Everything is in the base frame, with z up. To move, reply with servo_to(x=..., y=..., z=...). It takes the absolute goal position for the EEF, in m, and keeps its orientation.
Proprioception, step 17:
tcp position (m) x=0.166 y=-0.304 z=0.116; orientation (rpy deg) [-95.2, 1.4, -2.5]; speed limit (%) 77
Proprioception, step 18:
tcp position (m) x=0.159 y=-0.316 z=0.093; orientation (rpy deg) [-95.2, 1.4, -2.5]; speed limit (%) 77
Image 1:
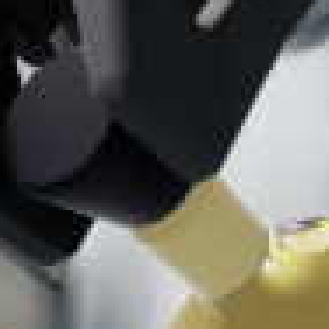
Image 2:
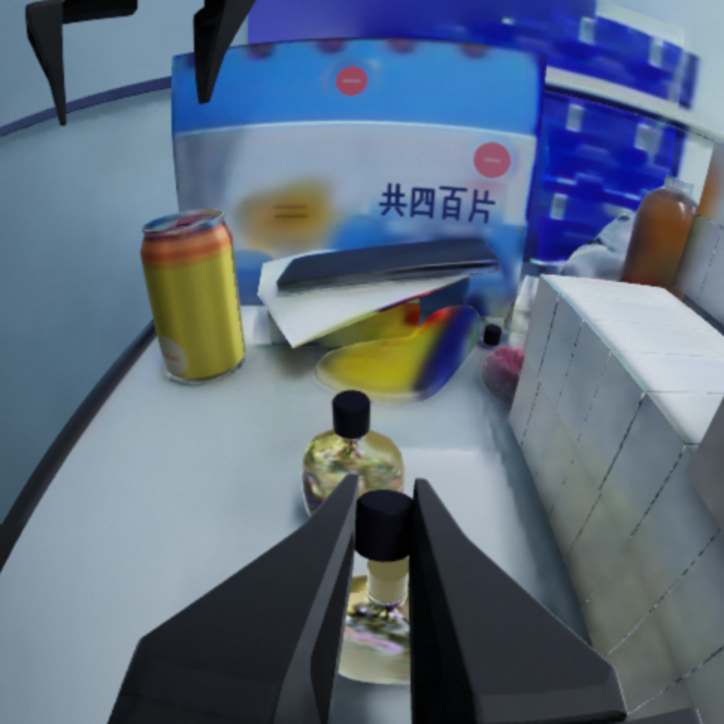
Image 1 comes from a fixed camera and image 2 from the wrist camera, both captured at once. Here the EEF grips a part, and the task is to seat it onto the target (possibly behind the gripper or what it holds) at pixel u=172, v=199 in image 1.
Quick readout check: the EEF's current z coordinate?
0.093 m

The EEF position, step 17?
x=0.166 y=-0.304 z=0.116
